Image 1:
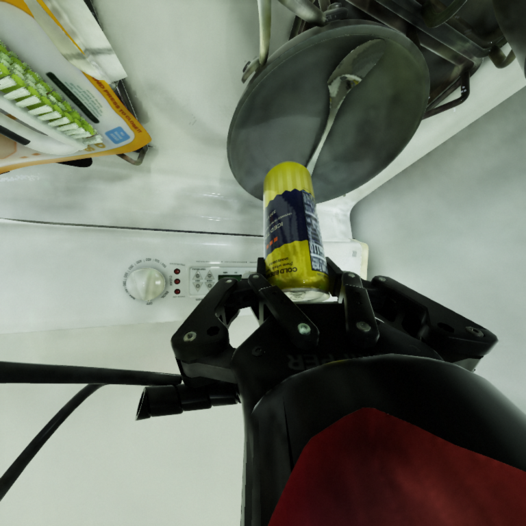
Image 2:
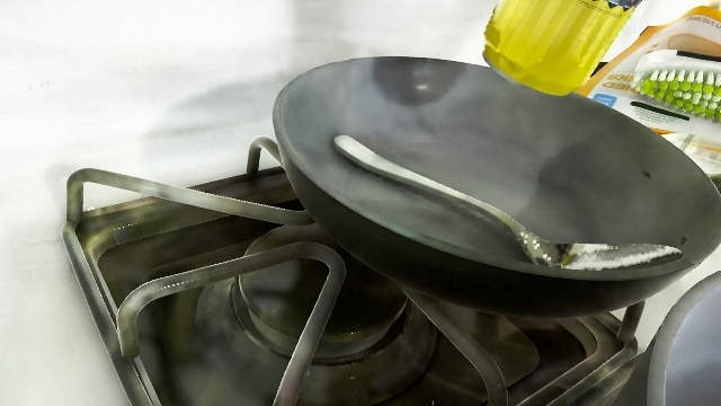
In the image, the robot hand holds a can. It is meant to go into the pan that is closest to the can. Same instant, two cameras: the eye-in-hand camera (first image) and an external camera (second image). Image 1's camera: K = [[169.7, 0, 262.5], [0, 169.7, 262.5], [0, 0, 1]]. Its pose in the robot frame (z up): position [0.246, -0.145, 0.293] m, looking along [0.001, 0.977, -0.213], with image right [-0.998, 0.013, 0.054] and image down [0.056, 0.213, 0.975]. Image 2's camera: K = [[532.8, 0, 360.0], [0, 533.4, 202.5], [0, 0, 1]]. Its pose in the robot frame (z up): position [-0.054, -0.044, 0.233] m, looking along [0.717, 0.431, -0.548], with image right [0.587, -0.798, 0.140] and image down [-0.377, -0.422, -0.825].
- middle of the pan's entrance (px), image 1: (313, 159)
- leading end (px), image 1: (286, 179)
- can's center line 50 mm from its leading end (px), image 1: (289, 211)
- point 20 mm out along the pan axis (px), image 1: (315, 174)
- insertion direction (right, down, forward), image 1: [-0.05, -0.98, 0.21]
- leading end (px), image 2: (523, 72)
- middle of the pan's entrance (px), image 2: (491, 133)
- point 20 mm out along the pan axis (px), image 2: (503, 93)
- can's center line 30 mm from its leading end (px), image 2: (556, 16)
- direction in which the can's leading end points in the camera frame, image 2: [-0.34, 0.73, 0.60]
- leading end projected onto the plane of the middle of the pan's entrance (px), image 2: (510, 112)
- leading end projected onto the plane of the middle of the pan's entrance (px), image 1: (284, 164)
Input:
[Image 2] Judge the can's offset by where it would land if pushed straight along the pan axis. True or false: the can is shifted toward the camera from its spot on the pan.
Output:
False
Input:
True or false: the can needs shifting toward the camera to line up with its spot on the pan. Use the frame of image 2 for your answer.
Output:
True
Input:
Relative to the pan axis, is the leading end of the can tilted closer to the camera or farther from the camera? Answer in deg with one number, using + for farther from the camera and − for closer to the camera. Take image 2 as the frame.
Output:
+1
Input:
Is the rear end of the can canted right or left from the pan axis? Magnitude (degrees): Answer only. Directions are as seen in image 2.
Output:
right, 13 deg
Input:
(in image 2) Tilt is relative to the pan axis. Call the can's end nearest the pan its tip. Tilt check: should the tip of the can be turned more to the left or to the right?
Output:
right
